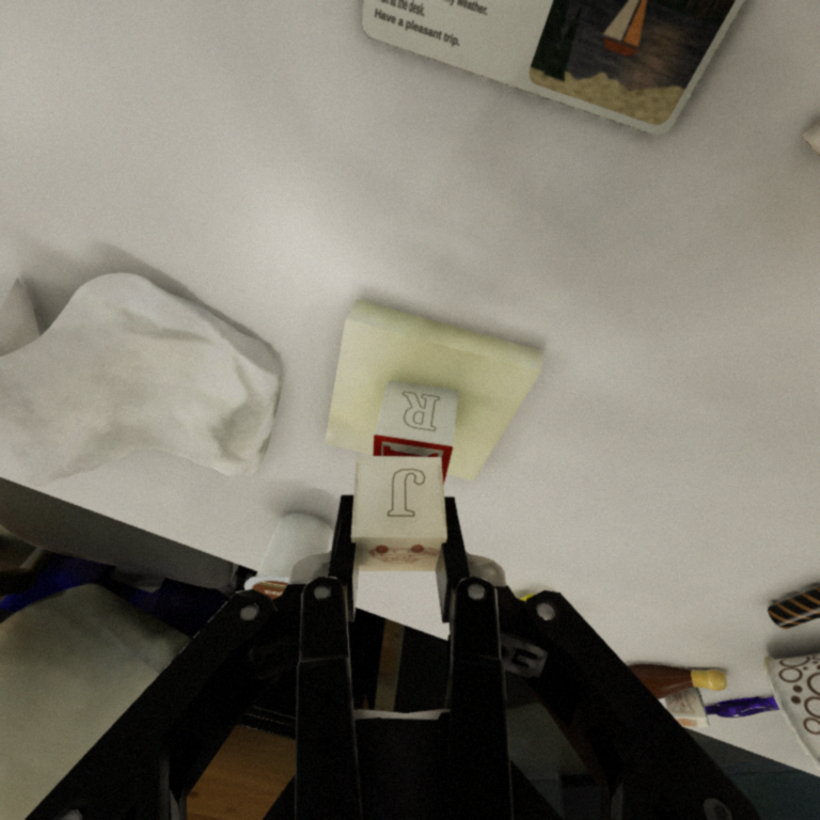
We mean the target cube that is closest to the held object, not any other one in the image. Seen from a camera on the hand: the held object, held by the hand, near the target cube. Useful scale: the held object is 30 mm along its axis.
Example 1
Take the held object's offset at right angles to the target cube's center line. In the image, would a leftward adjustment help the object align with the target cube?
No

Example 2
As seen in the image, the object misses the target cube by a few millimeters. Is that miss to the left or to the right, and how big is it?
To the left, 4 mm

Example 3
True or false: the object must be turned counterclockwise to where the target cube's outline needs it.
False

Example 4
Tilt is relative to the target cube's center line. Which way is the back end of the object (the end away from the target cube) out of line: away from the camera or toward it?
Away from the camera

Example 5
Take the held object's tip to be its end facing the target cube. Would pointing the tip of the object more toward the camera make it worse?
Yes

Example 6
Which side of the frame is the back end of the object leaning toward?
Right
